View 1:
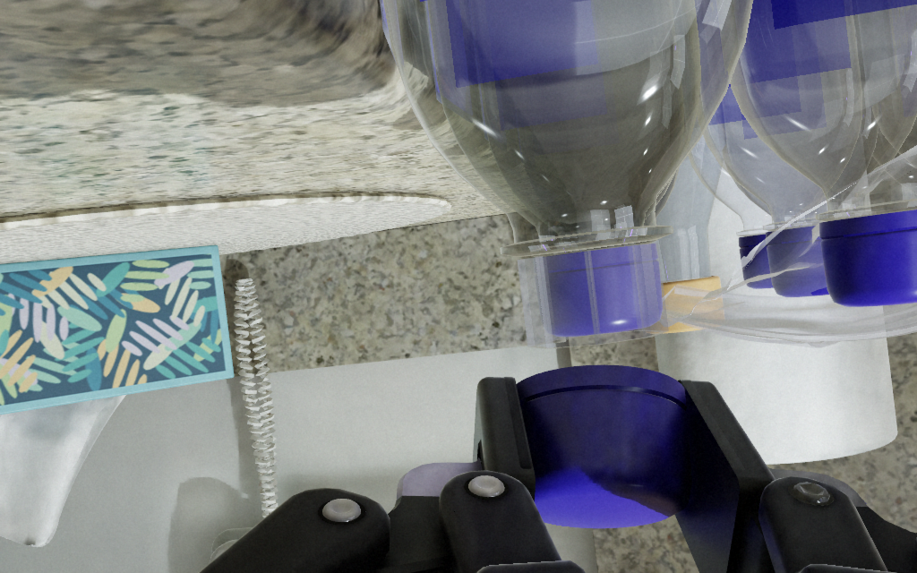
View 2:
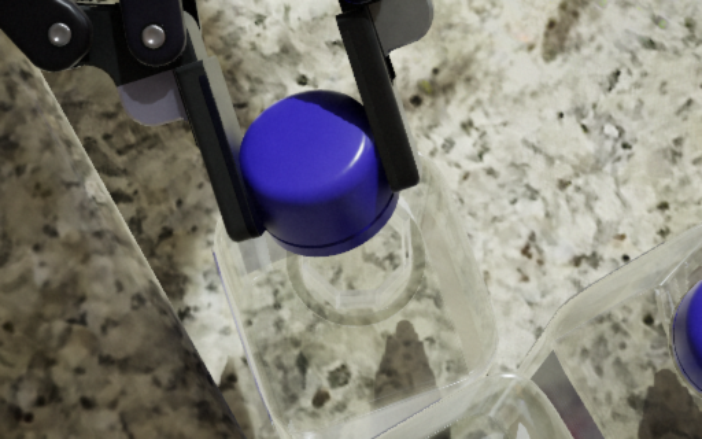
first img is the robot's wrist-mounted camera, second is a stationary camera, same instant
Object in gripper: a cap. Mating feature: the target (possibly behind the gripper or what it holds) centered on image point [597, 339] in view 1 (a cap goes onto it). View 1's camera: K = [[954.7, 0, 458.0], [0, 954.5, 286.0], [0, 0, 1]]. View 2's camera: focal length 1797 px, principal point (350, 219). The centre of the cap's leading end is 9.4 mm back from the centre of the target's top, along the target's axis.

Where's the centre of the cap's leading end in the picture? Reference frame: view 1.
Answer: (595, 397)
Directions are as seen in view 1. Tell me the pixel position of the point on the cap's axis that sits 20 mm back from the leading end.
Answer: (600, 512)
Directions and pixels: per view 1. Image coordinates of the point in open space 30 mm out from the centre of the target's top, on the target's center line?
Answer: (617, 500)
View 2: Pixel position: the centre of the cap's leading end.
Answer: (330, 197)
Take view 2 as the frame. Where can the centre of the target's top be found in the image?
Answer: (355, 241)
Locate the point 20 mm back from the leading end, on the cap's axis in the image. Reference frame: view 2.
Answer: (303, 140)
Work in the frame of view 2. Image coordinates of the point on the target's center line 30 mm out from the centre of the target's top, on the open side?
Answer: (356, 211)
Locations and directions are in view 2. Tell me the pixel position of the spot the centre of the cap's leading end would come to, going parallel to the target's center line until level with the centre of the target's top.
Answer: (330, 206)
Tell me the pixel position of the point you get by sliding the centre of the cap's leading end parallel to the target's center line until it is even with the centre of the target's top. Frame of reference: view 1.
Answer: (589, 344)
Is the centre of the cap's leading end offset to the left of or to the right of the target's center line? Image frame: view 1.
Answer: left
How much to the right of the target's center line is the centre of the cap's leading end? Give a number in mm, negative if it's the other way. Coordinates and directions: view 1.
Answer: -1.6
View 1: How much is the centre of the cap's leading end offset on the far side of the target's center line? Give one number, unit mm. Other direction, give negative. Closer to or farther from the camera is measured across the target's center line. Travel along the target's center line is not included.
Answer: -9.3
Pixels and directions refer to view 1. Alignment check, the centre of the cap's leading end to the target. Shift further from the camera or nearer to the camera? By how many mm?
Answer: further, 9.3 mm
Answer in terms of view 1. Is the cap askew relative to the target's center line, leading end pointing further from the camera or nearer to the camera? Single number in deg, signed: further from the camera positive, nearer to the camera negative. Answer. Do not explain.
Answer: 28
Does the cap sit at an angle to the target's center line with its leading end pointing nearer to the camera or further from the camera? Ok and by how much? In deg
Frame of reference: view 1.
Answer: further, 28 degrees
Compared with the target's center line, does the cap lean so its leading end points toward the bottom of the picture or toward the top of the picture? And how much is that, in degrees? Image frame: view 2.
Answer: down, 23 degrees
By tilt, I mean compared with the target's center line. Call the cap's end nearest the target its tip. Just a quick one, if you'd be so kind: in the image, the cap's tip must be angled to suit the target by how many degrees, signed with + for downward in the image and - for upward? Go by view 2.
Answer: -23°
